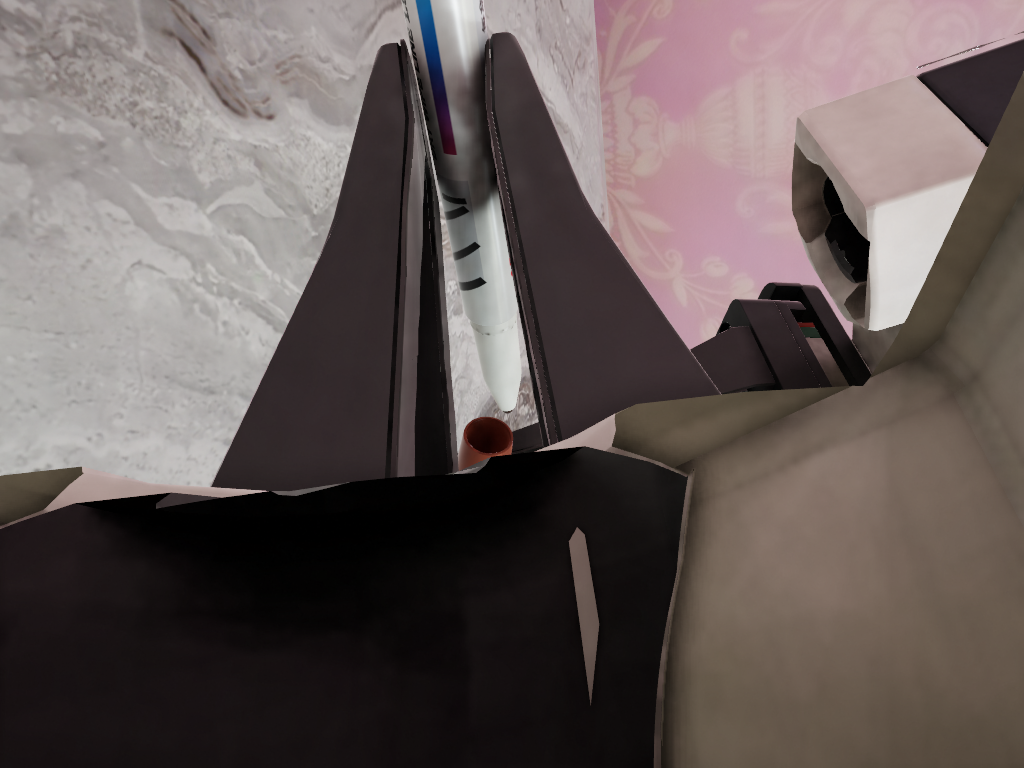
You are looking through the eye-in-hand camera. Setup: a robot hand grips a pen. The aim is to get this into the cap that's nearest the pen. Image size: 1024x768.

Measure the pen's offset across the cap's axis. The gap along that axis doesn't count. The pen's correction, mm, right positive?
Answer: -3.1 mm

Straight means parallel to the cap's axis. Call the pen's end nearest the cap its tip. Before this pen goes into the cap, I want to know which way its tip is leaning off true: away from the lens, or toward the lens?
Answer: Away from the lens

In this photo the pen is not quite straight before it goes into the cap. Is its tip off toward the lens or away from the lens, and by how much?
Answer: Away from the lens, 6°

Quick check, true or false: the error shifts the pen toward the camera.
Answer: False

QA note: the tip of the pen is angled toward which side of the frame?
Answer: Right

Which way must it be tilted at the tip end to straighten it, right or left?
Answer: left
